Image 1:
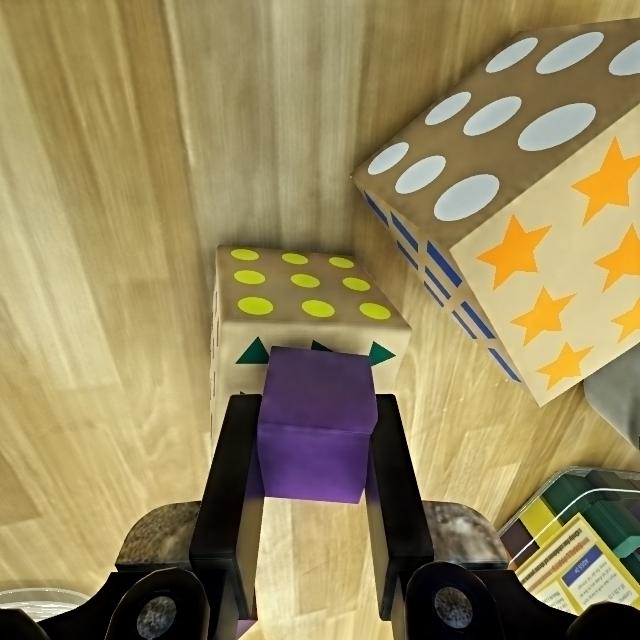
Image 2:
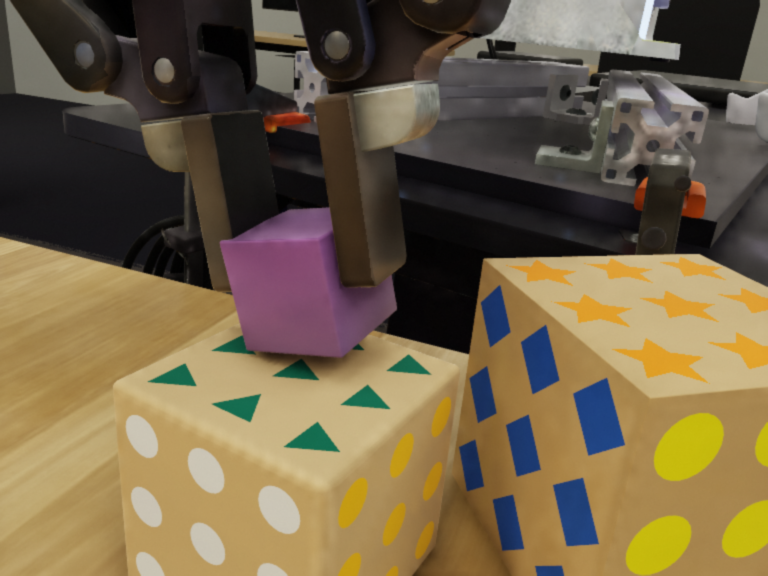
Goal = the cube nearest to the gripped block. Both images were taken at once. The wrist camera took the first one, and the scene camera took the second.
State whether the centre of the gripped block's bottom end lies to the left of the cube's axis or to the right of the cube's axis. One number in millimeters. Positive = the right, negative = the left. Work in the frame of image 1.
+3.1

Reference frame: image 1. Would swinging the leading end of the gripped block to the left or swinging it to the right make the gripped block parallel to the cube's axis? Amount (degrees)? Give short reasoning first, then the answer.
Leading end at [315, 386]
20 mm back along its center line: [313, 448]
If it were straight, that would be at [335, 444]
The difference has a component of 21.8 px to the left
At about 4.39 px/mm, that's 21.8 / 4.39 = 5.0 mm
Its rear end leans asin(5.0 / 20) = 14° that way, so its leading end points to the right
Final answer: left, 14°

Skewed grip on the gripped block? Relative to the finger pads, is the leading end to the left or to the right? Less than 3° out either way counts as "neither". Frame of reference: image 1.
neither

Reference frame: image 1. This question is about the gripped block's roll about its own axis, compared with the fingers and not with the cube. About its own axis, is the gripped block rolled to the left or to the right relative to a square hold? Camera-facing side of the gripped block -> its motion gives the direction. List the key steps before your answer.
Across its leading end, its midline runs from [268, 381] to [360, 390]
Square in the fingers, that would run from [268, 386] to [361, 386]
So it's rolled about 8° to the right
Final answer: right

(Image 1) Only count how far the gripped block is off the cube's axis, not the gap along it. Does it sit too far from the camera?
No.

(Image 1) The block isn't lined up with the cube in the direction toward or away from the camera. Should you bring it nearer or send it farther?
Farther

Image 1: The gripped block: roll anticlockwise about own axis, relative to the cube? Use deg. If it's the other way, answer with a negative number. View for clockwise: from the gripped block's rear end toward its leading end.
+4

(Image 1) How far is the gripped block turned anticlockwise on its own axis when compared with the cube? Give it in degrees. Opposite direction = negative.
+4
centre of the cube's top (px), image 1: [308, 402]
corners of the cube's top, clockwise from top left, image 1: [222, 324], [415, 330], [369, 457], [211, 469]
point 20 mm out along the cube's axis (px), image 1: [325, 457]
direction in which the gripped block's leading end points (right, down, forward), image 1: [0.01, -0.57, 0.82]
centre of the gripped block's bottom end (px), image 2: [324, 330]
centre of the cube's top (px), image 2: [297, 371]
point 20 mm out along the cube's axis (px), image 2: [301, 285]
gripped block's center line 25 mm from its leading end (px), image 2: [302, 223]
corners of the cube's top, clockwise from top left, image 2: [109, 379], [281, 300], [462, 364], [324, 486]
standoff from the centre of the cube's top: 5.3 mm
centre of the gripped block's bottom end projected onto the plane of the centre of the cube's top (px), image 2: [323, 350]
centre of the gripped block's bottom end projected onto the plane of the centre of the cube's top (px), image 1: [310, 373]
